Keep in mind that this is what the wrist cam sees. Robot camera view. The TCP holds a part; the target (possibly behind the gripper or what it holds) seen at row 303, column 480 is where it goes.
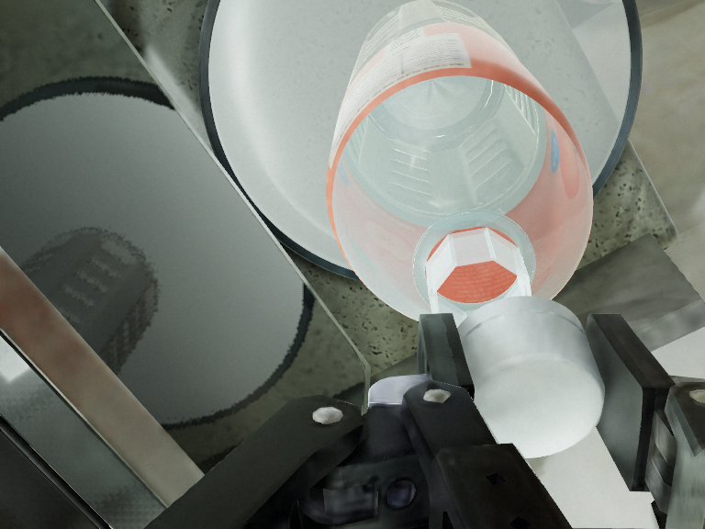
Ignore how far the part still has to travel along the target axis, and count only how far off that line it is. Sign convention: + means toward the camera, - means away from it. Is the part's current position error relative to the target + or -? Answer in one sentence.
The error is -.

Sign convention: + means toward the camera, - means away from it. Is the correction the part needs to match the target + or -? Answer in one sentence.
The correction is +.

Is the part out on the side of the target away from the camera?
Yes

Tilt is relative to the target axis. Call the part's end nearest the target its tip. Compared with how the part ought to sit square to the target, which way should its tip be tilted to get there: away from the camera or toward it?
Away from the camera

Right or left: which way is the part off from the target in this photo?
It's off to the right.

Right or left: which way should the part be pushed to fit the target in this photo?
It should be pushed to the left.
